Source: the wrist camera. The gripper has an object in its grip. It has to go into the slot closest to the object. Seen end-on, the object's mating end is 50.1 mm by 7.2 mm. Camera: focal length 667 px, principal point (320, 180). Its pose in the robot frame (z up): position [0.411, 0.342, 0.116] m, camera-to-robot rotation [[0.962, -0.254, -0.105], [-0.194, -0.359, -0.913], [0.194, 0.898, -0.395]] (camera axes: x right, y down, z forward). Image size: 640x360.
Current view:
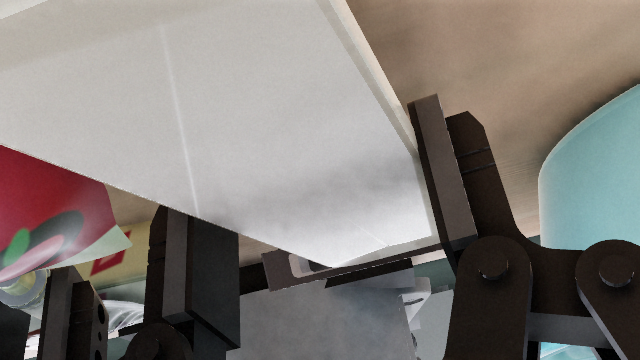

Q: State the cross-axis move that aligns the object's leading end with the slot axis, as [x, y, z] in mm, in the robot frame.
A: [-13.9, 0.6, -2.0]
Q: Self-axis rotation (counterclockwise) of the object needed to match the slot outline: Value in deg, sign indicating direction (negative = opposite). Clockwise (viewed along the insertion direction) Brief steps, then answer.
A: Across its leading end, its midline runs from (350, 257) to (445, 232)
Matched to the slot, that would run from (350, 257) to (445, 232)
So it's rolled about 0°
=> 0
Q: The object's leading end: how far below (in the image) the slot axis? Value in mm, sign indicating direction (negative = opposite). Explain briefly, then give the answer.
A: Leading end at (397, 245), slot at (362, 248)
Gap along the axis ≈ 16.3 mm
Pushed straight in, it lands at (398, 245)
Its miss has a component of 3.4 px up in the image
Scale that way ≈ 2.57 px/mm
Offset = 3.4 / 2.57 = 1.3 mm
=> -1.3
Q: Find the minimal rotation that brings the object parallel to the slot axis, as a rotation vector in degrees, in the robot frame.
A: [9, 2, -7]
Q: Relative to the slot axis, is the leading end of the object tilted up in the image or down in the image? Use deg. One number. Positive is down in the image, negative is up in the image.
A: +7
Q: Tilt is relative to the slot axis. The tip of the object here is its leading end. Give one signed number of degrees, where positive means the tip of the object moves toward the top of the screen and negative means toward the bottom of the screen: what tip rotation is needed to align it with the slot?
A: 7
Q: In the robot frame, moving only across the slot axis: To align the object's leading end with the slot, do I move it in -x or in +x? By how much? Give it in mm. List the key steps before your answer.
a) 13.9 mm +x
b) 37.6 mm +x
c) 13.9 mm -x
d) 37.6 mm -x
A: Move right ≈ -14.0 mm, along [0.97, -0.07, 0.23]
Move down in the image ≈ 1.3 mm, along [-0.24, -0.27, 0.93]
x: -14.0 × 0.97 + 1.3 × -0.24 = -13.9 mm
=> c
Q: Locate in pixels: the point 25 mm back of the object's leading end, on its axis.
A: (383, 234)
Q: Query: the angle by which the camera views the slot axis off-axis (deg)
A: 4
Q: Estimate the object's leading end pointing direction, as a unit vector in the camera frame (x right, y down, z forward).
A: [0.29, 0.22, 0.93]
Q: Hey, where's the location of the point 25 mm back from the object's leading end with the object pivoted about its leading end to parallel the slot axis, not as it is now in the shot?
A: (395, 244)
